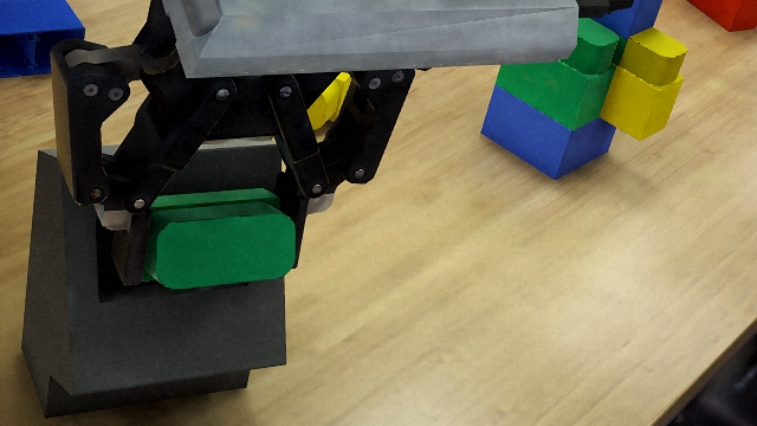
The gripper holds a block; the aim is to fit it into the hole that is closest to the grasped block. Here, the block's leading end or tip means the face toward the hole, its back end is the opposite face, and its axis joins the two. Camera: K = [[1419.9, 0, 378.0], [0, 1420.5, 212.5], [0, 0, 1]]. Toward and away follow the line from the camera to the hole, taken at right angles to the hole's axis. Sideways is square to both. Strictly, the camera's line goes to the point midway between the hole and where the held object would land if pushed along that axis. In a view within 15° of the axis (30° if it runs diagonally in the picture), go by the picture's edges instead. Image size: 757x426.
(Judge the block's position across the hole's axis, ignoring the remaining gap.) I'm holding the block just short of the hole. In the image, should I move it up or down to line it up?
down

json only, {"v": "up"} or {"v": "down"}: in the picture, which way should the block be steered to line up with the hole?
{"v": "down"}

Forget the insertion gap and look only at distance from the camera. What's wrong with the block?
Too far from the camera.

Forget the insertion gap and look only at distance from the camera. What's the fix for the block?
Move it toward the camera.

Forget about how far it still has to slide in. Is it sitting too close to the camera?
No

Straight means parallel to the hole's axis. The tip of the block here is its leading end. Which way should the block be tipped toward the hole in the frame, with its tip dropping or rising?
dropping

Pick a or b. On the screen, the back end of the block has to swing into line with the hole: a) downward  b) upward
b
